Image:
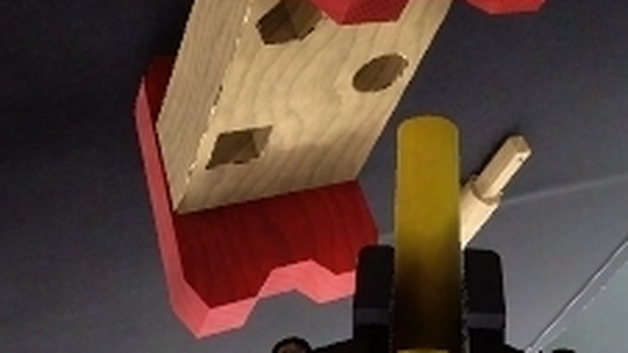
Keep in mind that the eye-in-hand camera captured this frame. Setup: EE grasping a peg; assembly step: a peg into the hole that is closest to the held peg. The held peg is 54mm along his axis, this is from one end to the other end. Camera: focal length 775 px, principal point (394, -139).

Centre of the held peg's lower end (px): (428, 128)
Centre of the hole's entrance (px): (379, 74)
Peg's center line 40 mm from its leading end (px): (427, 294)
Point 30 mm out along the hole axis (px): (424, 169)
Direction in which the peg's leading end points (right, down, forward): [0.04, -0.67, 0.74]
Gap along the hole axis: 20.2 mm
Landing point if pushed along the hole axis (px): (398, 67)
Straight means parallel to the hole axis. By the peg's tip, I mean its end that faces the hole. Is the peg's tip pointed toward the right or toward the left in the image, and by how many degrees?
Toward the right, 25°
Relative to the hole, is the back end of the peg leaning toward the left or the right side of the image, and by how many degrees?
Toward the left side, 25 degrees
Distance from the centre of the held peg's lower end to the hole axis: 5.5 mm
